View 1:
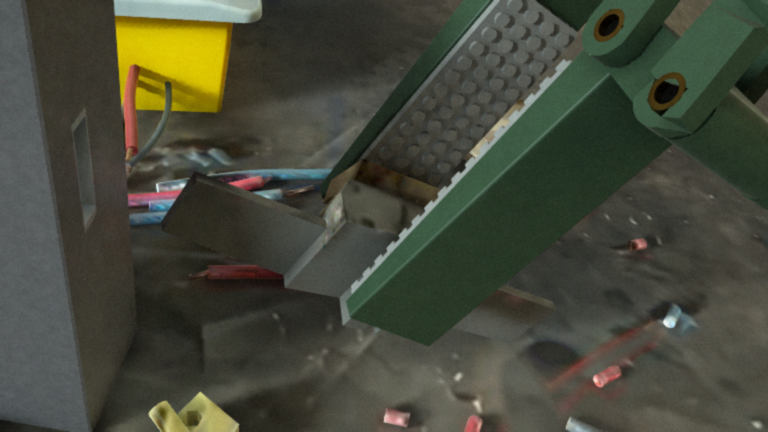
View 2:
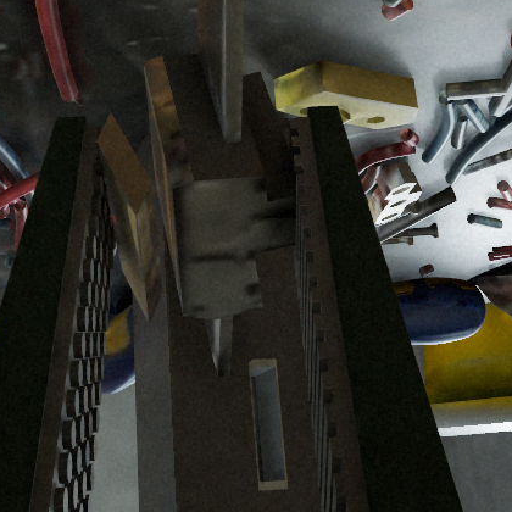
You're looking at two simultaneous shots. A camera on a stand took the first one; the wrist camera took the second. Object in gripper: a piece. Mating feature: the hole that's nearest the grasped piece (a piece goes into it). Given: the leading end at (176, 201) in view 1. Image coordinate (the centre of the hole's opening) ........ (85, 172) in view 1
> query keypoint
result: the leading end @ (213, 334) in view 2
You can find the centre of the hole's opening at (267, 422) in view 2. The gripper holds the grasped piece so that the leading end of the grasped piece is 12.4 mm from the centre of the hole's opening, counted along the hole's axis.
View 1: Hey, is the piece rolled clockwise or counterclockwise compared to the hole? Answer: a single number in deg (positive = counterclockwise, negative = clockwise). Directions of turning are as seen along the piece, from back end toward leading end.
5
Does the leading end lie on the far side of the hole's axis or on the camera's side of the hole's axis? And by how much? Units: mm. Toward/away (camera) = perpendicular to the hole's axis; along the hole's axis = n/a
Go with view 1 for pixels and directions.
Far side, 21 mm
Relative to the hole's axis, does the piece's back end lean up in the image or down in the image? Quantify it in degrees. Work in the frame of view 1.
Down, 8°
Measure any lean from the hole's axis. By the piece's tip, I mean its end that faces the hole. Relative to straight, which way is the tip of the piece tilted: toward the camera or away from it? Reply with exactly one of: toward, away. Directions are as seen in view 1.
toward
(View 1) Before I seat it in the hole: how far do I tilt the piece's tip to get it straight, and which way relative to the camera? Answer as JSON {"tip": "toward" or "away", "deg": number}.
{"tip": "away", "deg": 26}
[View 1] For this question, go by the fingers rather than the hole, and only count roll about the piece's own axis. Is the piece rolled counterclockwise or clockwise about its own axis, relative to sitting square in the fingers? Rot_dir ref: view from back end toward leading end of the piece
Counterclockwise
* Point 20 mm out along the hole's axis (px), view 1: (194, 193)
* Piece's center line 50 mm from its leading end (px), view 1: (376, 268)
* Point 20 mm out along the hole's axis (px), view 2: (300, 411)
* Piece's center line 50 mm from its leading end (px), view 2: (210, 161)
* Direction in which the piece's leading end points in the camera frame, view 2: [0.01, 0.75, 0.66]
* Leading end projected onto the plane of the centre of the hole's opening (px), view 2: (198, 345)
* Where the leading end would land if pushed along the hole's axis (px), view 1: (116, 190)
